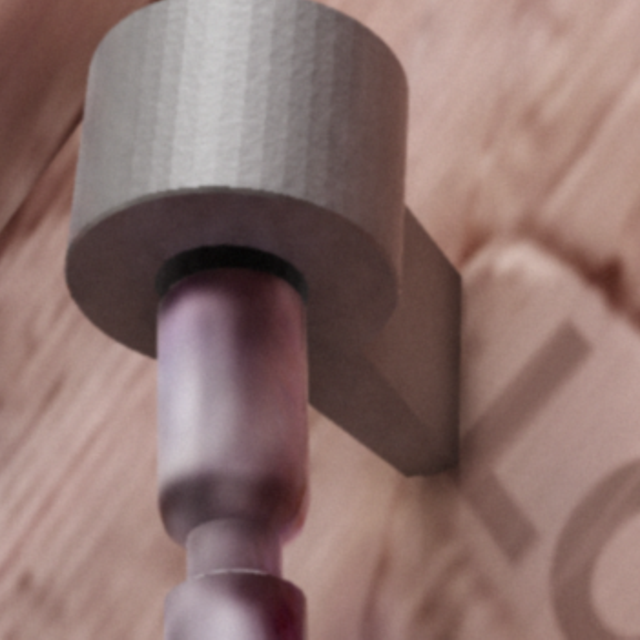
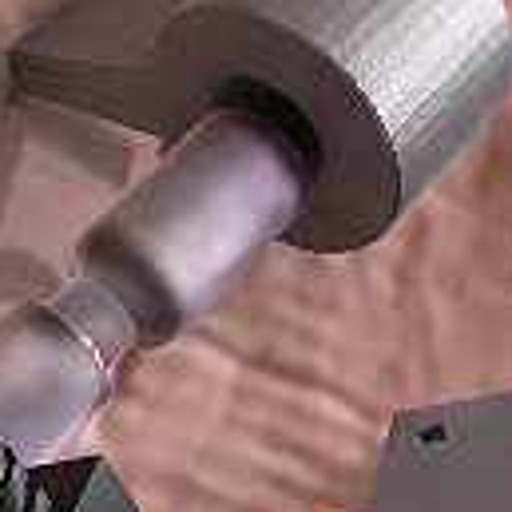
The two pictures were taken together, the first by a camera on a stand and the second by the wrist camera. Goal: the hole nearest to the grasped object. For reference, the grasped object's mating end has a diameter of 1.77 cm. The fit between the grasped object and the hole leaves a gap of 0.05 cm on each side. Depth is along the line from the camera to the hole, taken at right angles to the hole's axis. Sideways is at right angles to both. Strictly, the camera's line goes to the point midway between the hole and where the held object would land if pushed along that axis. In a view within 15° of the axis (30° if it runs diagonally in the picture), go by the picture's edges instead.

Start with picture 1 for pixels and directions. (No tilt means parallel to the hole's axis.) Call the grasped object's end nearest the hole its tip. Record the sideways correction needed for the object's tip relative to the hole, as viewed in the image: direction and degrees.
Right, 5°
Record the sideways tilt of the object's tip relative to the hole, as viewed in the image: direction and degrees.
Left, 5°
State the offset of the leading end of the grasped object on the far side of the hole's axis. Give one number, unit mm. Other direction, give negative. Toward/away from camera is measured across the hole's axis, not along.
-1.8
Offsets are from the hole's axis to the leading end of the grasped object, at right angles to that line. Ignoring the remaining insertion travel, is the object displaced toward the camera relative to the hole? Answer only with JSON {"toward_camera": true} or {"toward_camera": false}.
{"toward_camera": true}
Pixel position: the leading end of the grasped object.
(231, 304)
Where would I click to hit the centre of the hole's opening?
(231, 288)
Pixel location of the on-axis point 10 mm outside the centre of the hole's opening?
(225, 357)
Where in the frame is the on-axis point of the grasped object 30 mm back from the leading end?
(233, 527)
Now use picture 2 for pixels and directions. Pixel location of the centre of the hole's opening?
(264, 134)
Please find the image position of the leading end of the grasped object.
(260, 157)
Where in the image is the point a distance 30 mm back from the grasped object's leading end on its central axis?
(112, 300)
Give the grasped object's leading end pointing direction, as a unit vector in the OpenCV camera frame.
[0.70, -0.57, 0.44]
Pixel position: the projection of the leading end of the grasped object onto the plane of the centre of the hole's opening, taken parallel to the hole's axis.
(274, 142)
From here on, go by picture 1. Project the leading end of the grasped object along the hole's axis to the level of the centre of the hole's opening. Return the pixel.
(233, 280)
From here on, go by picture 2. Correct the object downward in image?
No
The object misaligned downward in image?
Yes
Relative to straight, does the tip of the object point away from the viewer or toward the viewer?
toward
